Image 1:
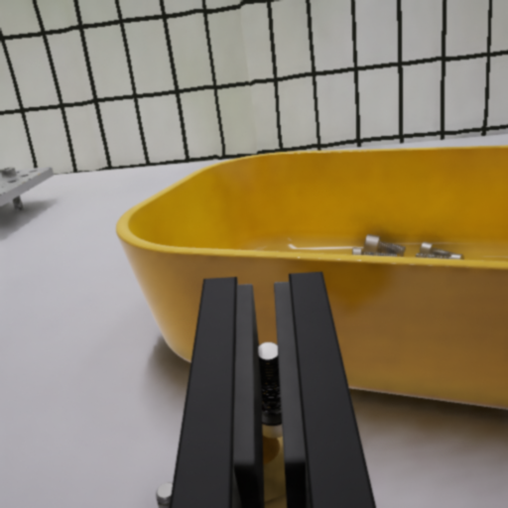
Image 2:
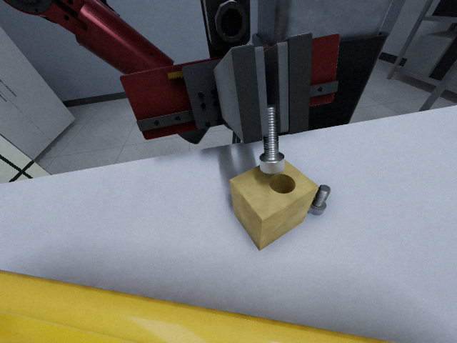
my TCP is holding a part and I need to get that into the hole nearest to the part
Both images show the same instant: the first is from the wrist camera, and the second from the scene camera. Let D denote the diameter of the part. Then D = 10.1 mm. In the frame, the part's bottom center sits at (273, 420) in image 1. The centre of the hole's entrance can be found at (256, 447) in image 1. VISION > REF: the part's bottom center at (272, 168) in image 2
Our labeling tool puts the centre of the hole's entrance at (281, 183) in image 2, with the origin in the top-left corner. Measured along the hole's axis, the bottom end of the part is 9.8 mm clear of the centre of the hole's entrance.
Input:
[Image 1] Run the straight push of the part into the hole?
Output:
Not yet. Tilt the part's upper end 14.5° away from the camera, pivoting on its bottom. Move the part 0.50 cm left and 0.19 cm away from the camera. Then slide it straight in.
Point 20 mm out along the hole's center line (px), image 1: (248, 384)
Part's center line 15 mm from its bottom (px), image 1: (270, 382)
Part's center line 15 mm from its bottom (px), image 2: (270, 135)
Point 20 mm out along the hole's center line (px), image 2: (288, 149)
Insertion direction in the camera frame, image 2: [0.10, 0.69, 0.72]
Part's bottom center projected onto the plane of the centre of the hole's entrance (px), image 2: (270, 183)
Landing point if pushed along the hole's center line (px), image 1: (276, 450)
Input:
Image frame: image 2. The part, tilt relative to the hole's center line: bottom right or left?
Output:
Right
